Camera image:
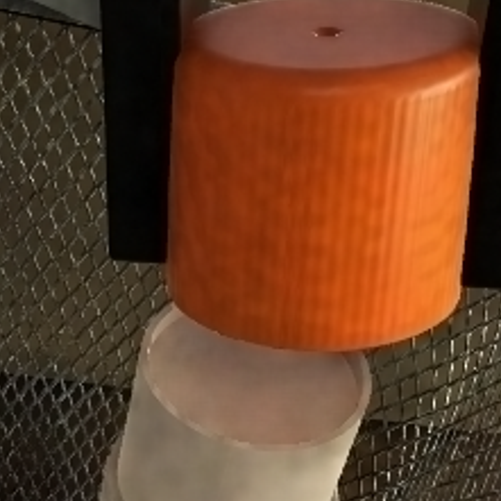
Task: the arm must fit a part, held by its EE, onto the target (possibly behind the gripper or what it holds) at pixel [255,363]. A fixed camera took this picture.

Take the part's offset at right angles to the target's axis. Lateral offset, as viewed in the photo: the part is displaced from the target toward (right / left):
Right
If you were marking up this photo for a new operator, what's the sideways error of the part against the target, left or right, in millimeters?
Right, 2.9 mm
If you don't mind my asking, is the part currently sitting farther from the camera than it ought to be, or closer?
farther
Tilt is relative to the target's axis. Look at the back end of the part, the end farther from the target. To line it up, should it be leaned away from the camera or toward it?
Toward it
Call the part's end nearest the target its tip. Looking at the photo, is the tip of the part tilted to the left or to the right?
To the right.
